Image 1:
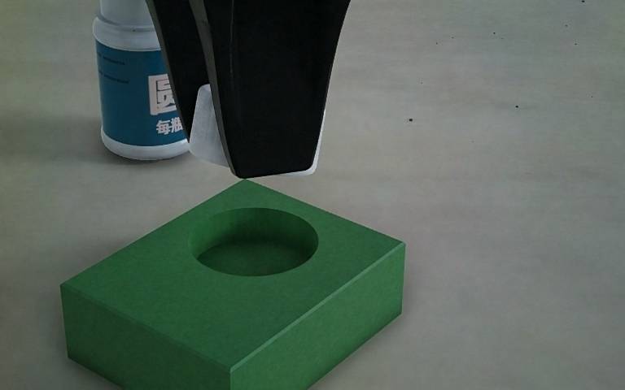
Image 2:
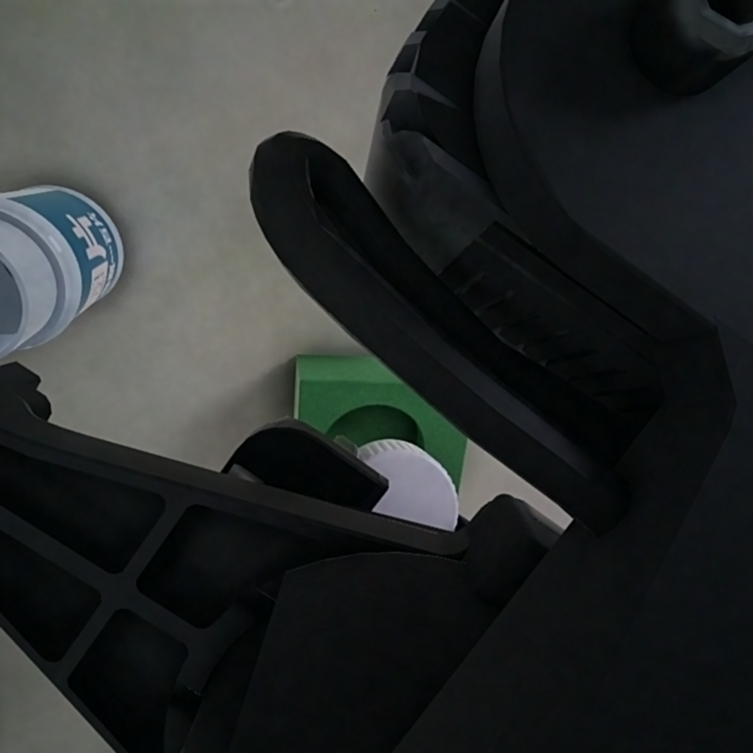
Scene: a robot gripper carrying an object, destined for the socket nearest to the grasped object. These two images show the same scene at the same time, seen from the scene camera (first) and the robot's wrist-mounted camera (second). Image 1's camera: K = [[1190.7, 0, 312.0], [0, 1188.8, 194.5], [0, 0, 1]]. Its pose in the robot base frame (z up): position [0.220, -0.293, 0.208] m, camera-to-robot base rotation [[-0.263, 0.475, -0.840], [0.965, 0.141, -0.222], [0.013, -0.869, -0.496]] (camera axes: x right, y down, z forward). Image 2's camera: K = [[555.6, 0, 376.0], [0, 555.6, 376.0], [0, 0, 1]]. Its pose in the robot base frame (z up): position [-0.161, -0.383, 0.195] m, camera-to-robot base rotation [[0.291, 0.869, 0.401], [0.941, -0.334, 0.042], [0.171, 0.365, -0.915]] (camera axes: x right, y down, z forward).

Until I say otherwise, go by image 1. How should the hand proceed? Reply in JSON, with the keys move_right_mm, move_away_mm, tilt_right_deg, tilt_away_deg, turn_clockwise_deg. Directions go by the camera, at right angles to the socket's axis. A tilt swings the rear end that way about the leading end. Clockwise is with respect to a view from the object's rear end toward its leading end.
{"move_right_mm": 0.1, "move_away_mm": 0.4, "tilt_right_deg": -10, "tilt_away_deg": -17, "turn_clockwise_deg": 0}
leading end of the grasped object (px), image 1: (252, 159)
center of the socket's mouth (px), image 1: (253, 240)
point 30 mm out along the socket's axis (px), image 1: (252, 148)
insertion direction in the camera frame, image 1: [-0.01, 0.87, 0.50]
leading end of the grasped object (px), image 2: (387, 496)
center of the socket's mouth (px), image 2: (372, 453)
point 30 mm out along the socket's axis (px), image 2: (388, 501)
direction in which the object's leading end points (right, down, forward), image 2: [-0.14, -0.03, 0.99]
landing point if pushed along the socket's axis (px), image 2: (373, 454)
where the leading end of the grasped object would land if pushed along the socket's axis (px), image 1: (253, 241)
